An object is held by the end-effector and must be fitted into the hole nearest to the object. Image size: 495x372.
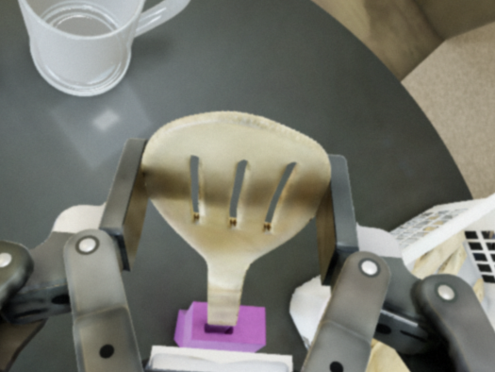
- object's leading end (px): (221, 321)
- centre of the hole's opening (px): (218, 328)
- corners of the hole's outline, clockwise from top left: (204, 323), (233, 325), (233, 334), (203, 332)
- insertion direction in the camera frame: [-0.27, 0.52, 0.81]
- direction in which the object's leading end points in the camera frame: [-0.08, 0.46, 0.88]
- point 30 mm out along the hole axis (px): (227, 319)
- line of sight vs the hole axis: 18°
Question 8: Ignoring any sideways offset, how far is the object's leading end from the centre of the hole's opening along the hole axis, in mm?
Can't tell exactly from this far: probably 0 to 42 mm. A closer look would help.
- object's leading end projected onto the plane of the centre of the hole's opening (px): (219, 324)
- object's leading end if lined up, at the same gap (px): (221, 326)
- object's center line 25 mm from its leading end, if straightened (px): (229, 313)
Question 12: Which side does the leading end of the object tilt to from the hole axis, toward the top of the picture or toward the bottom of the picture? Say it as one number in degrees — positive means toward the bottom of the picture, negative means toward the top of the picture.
-5
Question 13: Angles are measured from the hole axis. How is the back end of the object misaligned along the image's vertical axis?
Tilted down
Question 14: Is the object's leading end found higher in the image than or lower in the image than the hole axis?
higher
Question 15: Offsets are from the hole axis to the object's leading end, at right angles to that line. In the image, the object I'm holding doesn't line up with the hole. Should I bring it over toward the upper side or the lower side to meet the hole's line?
lower
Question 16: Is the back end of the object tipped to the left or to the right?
left
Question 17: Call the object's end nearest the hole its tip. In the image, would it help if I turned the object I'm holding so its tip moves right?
No
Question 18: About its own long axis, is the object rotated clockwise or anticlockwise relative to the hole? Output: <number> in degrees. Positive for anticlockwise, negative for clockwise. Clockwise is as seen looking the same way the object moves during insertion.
-1
